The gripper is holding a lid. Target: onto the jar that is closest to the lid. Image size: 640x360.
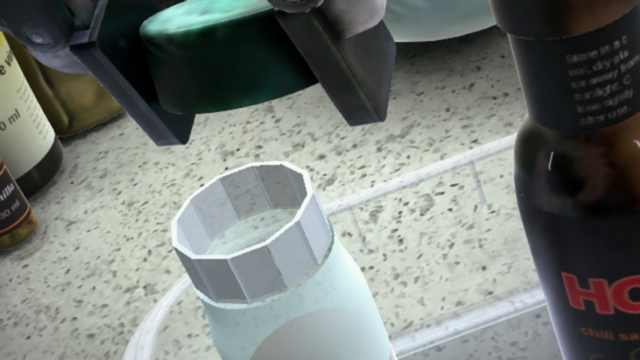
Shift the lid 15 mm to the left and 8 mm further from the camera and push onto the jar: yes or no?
No. Swing the lid's back end 8° to the left and 13° nearer to the camera, pivoting on its leading end. Then make that move, and slide it straight on.
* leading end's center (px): (256, 79)
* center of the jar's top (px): (240, 207)
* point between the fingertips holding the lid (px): (278, 103)
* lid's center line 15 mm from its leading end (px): (237, 11)
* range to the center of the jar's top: 23.8 cm
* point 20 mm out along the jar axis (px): (208, 140)
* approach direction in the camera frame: [0.32, 0.77, 0.55]
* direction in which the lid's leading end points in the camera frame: [0.24, 0.91, 0.34]

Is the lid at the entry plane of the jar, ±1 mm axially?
no
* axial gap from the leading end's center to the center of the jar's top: 33 mm
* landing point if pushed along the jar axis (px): (308, 198)
